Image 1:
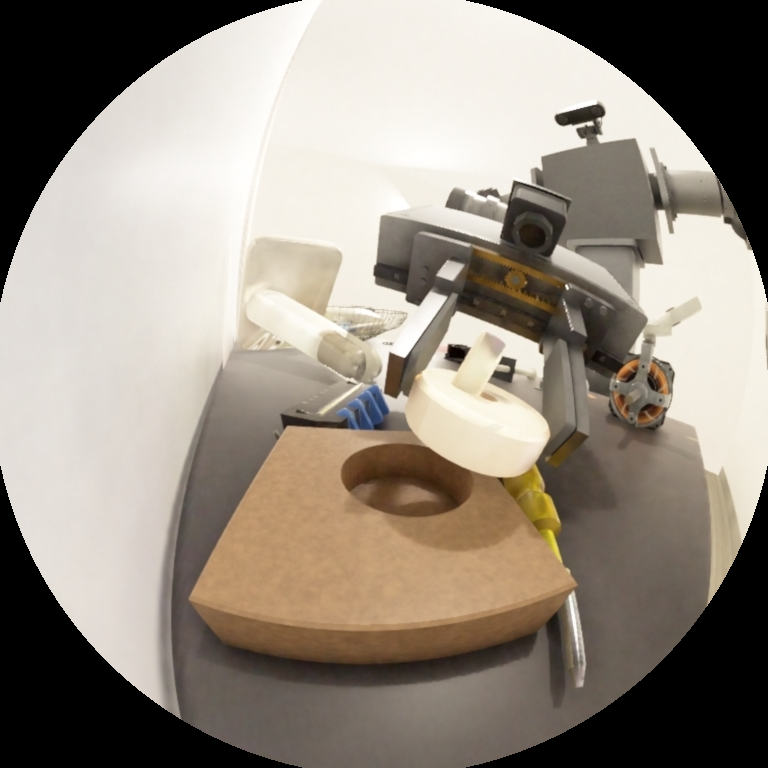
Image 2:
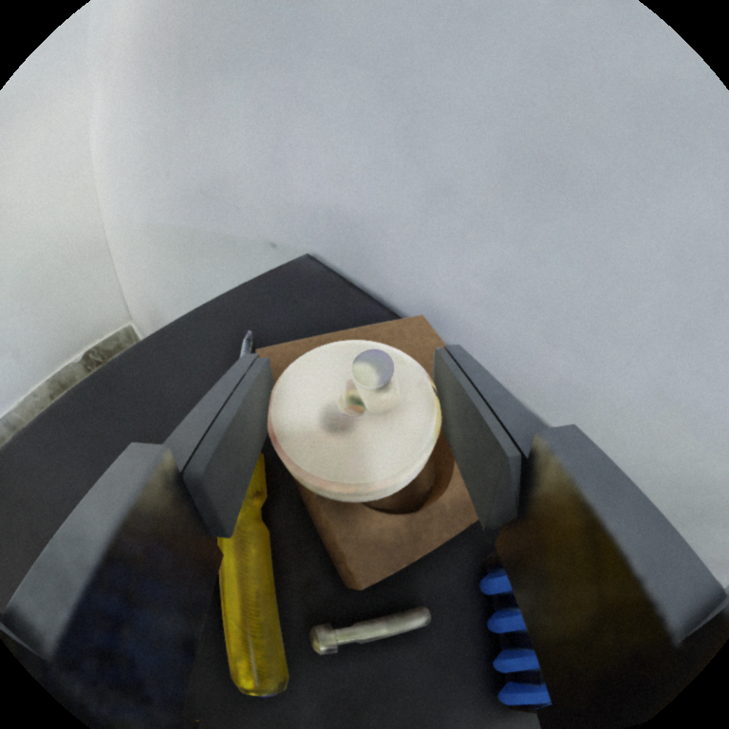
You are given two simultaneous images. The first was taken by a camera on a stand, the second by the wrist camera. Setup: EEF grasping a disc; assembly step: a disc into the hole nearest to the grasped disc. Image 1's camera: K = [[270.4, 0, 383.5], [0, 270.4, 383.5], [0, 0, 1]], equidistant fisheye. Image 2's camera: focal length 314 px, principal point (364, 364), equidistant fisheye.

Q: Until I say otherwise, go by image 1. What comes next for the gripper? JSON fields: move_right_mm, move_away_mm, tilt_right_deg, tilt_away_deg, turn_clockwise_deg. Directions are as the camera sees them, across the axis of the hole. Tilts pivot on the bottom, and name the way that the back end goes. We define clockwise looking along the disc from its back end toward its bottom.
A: {"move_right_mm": -16.7, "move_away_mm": 0.5, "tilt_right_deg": -14, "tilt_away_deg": 2, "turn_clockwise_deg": 0}
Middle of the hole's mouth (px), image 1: (408, 472)
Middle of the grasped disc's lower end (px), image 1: (469, 434)
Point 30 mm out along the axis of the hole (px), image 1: (418, 380)
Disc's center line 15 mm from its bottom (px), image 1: (491, 387)
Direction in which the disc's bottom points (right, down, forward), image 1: [-0.29, 0.90, 0.32]
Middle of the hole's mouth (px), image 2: (395, 449)
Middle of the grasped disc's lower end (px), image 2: (355, 426)
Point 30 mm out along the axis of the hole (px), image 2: (434, 401)
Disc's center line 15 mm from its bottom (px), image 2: (352, 395)
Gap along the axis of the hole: 16.4 mm
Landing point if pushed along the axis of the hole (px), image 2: (343, 450)
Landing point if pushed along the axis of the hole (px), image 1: (460, 481)
